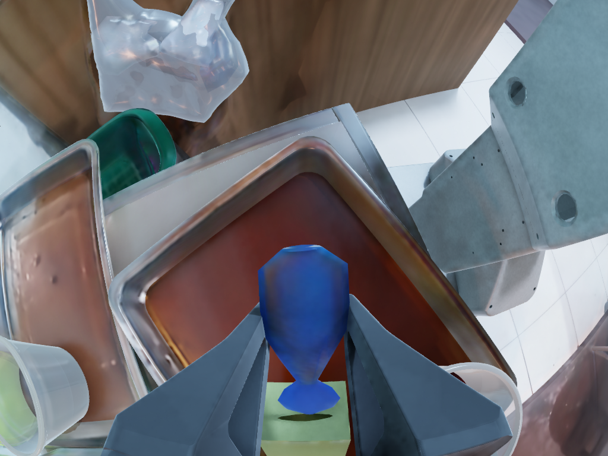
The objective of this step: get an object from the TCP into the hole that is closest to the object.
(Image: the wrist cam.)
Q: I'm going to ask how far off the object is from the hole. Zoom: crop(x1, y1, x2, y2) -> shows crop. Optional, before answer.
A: crop(180, 246, 390, 456)
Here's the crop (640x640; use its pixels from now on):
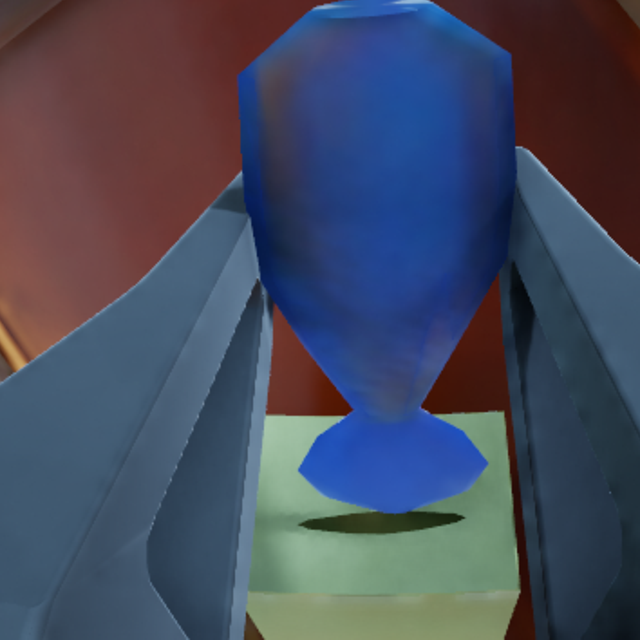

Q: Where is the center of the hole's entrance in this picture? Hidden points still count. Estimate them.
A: [381, 522]

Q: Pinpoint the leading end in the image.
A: [395, 506]

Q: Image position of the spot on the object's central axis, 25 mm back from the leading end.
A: [393, 457]

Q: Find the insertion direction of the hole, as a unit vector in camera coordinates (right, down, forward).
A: [0.04, 0.85, 0.52]

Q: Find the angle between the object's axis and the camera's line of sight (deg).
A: 21

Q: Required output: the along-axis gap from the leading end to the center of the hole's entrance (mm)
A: 16.7

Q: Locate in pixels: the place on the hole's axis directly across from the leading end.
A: [378, 493]

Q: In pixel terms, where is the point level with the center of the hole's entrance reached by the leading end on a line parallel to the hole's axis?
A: [397, 534]

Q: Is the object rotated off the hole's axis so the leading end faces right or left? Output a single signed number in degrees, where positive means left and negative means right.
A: 0

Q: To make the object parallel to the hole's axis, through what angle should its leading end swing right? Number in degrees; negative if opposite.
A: 0

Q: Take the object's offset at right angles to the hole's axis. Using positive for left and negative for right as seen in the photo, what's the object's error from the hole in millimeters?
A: -3.0 mm

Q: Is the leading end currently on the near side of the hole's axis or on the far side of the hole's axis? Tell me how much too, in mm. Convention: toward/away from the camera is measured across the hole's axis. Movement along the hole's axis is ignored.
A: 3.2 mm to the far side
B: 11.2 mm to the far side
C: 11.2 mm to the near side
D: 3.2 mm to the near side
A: D

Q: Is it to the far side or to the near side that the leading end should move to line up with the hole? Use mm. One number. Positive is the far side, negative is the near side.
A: 3.2

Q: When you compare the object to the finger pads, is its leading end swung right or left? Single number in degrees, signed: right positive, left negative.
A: 0

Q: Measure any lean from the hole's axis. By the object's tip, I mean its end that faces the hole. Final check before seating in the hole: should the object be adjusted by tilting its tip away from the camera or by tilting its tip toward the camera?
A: It should be adjusted by tilting its tip 2° toward the camera.

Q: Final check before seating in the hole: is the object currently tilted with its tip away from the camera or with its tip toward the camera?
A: It is tilted with its tip 2° away from the camera.
